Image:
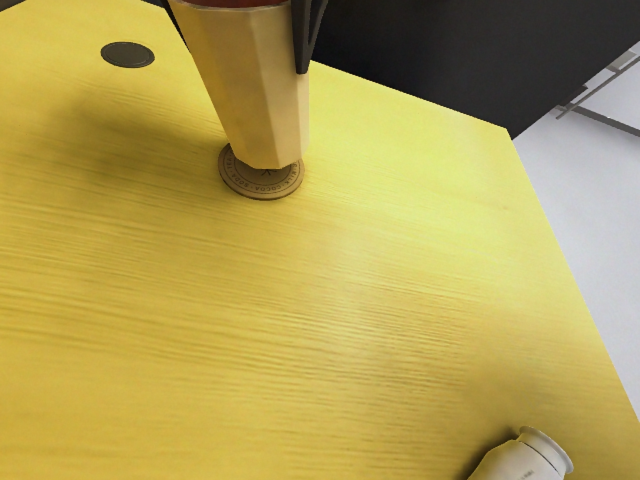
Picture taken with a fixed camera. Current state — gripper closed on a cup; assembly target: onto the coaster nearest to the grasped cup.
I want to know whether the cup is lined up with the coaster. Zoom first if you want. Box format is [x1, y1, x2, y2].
[90, 0, 390, 300]
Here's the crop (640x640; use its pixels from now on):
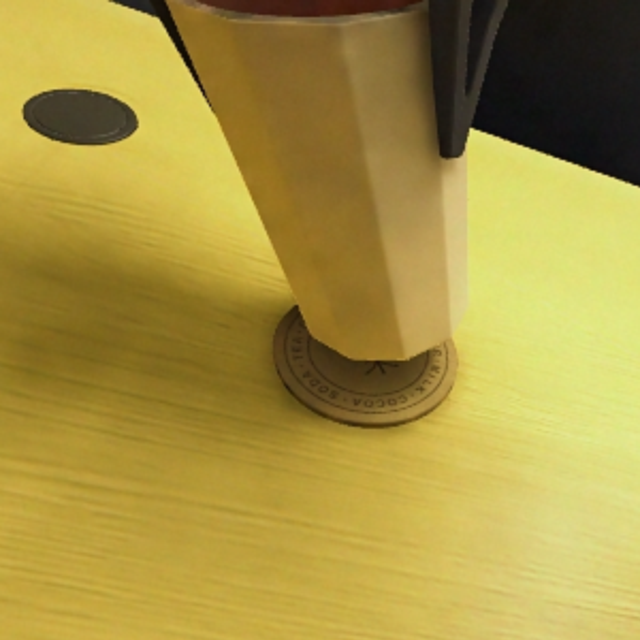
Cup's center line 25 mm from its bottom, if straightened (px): x=388, y=261
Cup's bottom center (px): x=388, y=308

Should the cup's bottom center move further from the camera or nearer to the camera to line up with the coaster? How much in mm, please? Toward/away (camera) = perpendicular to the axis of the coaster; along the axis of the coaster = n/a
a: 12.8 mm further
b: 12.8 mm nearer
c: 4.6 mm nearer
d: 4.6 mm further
c
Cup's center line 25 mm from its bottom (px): x=377, y=257
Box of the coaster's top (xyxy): [271, 285, 457, 423]

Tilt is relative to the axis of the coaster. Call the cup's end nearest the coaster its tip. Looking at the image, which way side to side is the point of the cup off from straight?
Right
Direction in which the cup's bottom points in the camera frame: [-0.02, 0.48, 0.88]

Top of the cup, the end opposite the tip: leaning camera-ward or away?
Away
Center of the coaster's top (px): x=370, y=348
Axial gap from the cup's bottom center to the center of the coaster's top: 23.6 mm
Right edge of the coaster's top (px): x=458, y=354
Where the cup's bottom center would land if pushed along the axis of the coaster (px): x=388, y=343
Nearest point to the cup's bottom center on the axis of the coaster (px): x=367, y=313
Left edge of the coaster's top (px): x=271, y=342
